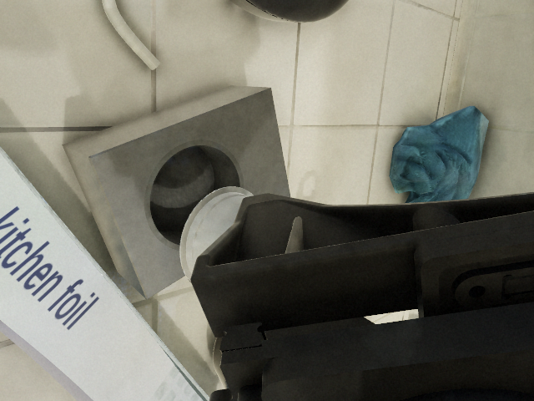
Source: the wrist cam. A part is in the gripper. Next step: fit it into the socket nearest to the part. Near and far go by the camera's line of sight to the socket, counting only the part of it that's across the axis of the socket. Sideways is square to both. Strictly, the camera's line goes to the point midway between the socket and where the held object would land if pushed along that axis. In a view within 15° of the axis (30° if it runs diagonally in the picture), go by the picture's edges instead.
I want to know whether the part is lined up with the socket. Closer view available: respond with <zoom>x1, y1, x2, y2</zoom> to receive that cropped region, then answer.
<zoom>50, 100, 340, 390</zoom>
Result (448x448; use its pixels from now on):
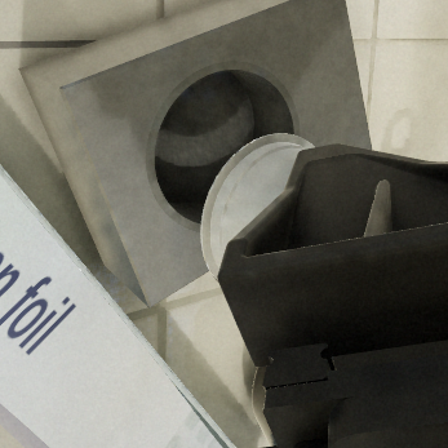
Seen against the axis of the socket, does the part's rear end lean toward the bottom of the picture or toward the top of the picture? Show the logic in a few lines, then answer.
Leading end at [272, 215]
10 mm back along its center line: [293, 224]
If it were straight, that would be at [291, 226]
The difference has a component of 2.5 px toward the top of the picture
At about 3.4 px/mm, that's 2.5 / 3.4 = 0.7 mm
Its rear end leans asin(0.7 / 10) = 4° that way, so its leading end points toward the bottom of the picture
Answer: Up
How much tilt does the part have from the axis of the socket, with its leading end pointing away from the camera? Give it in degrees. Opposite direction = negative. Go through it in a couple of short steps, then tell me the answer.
Leading end at [272, 215]
10 mm back along its center line: [293, 224]
If it were straight, that would be at [291, 226]
The difference has a component of 1.0 px further from the camera
At about 2.49 px/mm, that's 1.0 / 2.49 = 0.4 mm
Its rear end leans asin(0.4 / 10) = 2° that way, so its leading end points nearer to the camera
Answer: -2
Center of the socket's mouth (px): [229, 149]
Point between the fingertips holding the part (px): [339, 214]
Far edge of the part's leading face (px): [323, 238]
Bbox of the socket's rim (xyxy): [155, 70, 293, 225]
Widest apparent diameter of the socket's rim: 161 px
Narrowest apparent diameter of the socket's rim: 133 px
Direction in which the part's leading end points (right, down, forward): [-0.70, -0.18, 0.69]
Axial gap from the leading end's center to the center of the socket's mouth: 36.9 mm
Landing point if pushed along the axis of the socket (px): [211, 183]
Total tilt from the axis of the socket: 5 deg
